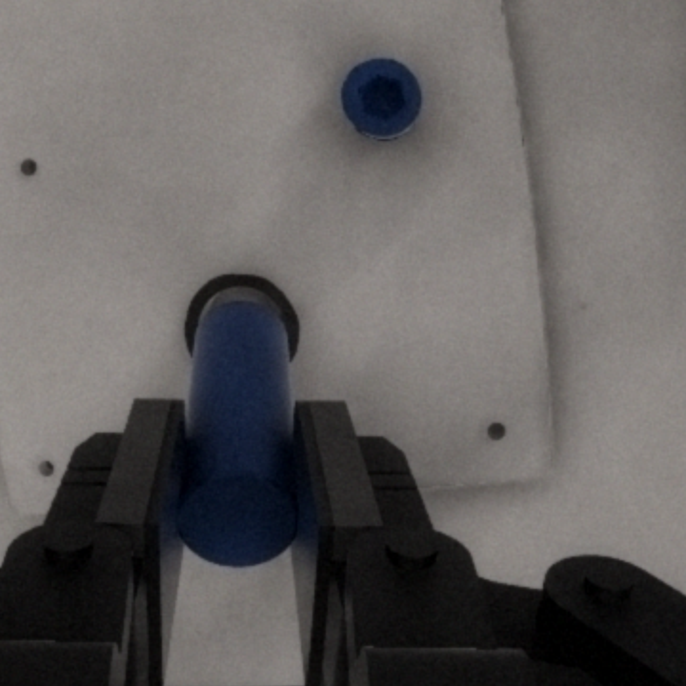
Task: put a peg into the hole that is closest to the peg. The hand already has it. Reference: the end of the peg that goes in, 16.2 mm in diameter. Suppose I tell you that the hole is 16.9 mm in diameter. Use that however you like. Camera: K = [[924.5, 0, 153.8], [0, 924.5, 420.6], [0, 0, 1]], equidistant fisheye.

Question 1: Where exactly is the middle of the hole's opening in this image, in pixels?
(241, 331)
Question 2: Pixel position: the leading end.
(241, 341)
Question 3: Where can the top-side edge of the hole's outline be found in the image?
(242, 286)
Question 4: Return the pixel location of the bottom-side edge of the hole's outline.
(240, 376)
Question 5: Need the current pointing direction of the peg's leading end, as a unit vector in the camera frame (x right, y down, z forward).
[0.09, -0.54, 0.84]
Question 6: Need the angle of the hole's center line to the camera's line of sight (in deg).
14 degrees
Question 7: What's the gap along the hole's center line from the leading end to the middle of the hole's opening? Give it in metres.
Hard to tell from nearly end-on: about 0.003 to 0.021 m. A side view would settle it.
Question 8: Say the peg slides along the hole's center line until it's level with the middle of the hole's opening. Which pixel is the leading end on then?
(253, 329)
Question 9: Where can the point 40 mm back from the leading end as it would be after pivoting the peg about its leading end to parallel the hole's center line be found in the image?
(186, 393)
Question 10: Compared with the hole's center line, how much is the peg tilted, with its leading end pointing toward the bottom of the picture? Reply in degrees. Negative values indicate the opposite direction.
-17
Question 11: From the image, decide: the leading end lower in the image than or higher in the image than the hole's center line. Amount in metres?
higher, 0.001 m
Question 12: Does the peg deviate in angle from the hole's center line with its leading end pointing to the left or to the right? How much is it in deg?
left, 10 degrees
